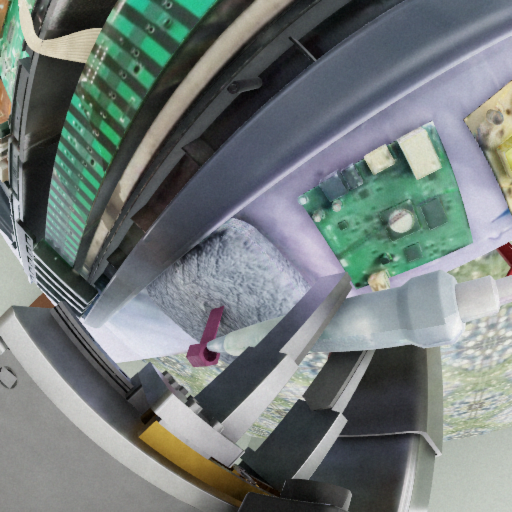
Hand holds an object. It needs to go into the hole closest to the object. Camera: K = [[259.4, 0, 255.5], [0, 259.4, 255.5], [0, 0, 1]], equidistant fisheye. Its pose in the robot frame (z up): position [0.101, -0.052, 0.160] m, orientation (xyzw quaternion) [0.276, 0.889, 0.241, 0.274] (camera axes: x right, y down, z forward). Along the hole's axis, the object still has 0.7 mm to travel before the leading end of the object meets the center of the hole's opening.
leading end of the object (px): [211, 346]
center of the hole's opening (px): [210, 353]
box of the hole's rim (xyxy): [203, 345, 216, 361]
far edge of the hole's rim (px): [216, 352]
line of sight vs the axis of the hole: 35 degrees
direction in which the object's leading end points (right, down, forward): [-0.59, 0.32, 0.74]
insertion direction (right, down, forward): [-0.70, 0.36, 0.62]
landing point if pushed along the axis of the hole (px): [210, 346]
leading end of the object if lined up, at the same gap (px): [210, 353]
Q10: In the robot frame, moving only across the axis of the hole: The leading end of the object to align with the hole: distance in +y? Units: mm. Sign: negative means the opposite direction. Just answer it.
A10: 2.9
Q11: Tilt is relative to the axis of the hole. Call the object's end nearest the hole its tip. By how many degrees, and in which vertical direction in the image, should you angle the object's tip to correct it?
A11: 3° down
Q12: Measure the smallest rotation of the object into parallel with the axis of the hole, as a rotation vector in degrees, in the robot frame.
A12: [0, -9, -4]
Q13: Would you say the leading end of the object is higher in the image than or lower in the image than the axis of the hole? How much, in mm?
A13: higher, 5.8 mm
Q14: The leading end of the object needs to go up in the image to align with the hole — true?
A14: no
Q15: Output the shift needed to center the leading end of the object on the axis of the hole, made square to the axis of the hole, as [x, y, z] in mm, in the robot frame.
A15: [0.0, 2.9, 5.4]
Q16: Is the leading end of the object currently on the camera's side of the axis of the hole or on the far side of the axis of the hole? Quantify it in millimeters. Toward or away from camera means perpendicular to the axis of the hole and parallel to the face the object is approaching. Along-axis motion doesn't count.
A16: far side, 1.8 mm
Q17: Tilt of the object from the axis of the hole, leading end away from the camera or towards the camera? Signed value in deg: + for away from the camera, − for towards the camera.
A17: 9
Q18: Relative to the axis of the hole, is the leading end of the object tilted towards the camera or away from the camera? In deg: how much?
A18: away, 9 degrees
